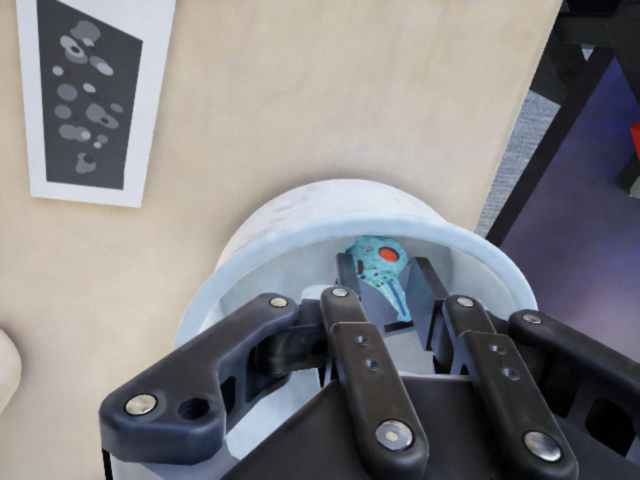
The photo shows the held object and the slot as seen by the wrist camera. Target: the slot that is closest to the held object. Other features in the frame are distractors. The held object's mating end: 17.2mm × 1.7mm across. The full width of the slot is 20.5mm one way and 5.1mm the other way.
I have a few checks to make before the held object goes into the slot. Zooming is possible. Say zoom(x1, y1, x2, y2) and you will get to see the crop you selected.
zoom(310, 240, 460, 390)
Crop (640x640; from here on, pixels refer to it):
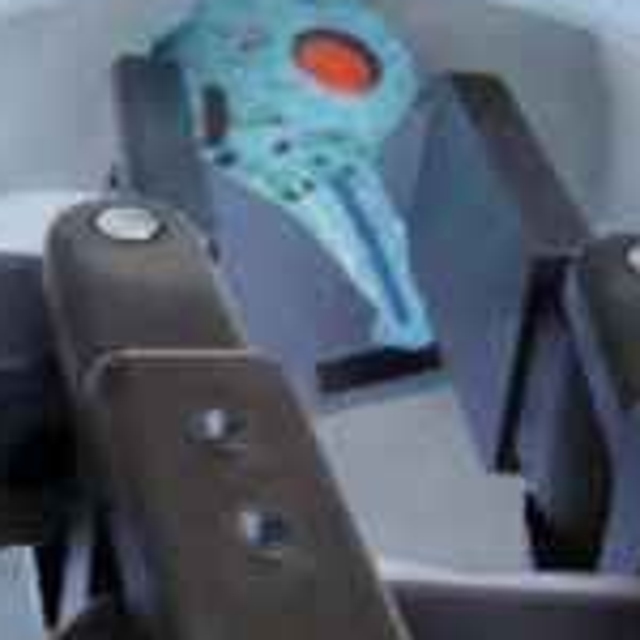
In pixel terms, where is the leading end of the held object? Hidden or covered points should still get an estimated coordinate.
(423, 343)
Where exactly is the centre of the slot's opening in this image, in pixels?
(406, 359)
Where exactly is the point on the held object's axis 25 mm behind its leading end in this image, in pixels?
(339, 195)
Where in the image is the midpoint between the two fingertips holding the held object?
(273, 146)
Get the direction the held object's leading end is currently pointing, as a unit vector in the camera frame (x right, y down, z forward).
[0.46, 0.71, 0.53]
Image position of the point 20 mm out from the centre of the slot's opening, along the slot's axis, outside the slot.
(357, 228)
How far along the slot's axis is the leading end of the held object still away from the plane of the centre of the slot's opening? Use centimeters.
0.14 cm
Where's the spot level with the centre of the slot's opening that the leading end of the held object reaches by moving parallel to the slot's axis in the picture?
(427, 352)
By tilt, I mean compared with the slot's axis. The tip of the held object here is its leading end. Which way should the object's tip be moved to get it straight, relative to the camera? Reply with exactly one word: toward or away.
toward
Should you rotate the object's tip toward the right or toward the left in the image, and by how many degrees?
Toward the left, 7°
